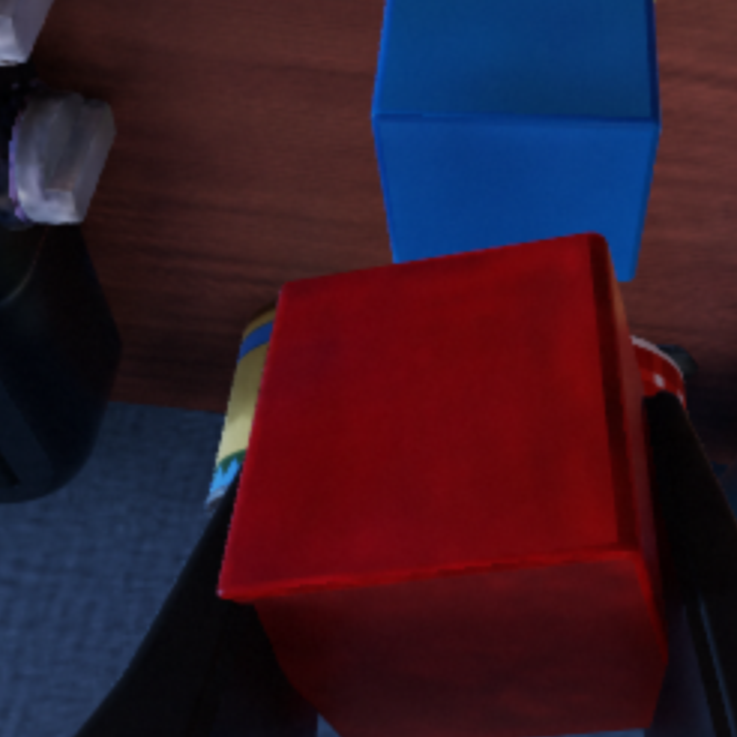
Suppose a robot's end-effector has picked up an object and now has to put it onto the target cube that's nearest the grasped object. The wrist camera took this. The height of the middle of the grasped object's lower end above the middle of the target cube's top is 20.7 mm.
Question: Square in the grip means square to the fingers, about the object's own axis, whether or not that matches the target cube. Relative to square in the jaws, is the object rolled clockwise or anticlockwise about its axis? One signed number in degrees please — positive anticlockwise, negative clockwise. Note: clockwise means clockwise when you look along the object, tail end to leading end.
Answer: 13
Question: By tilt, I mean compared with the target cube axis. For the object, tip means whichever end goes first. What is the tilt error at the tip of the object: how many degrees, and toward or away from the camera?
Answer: 10° away from the camera
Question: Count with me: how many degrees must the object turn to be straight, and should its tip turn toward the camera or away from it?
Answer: 10 degrees, toward the camera.
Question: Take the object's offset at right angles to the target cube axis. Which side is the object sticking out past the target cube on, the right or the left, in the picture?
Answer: left
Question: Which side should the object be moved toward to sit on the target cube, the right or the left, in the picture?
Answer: right
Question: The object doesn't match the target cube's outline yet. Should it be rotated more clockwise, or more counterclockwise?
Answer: It should be rotated more clockwise.
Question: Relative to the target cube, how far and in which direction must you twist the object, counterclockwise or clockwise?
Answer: Twist it 13° clockwise.
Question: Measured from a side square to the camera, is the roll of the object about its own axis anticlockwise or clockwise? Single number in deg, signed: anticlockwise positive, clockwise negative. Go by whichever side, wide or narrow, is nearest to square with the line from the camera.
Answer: 16
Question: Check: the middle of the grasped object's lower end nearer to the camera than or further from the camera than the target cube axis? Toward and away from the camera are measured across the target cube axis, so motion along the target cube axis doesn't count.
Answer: Nearer
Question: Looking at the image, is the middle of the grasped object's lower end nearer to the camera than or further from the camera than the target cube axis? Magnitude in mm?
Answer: 3.1 mm nearer
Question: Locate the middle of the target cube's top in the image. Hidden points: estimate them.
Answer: [514, 209]
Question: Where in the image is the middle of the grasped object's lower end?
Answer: [479, 361]
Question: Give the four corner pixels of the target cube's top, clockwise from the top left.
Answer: [365, 114], [666, 123], [635, 285], [393, 277]
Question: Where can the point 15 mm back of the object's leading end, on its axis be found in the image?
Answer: [474, 499]
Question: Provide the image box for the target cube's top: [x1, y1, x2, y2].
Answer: [365, 114, 666, 285]
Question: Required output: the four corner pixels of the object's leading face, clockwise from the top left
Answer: [274, 279], [607, 224], [654, 430], [382, 466]
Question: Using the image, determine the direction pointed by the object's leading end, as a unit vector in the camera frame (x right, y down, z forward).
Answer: [0.00, -0.71, 0.71]
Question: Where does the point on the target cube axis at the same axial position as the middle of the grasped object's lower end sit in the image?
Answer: [506, 378]
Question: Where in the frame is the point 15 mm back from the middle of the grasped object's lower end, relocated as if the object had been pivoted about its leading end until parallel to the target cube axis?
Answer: [468, 513]
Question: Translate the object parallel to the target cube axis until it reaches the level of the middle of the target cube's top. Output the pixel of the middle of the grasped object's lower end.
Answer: [490, 189]
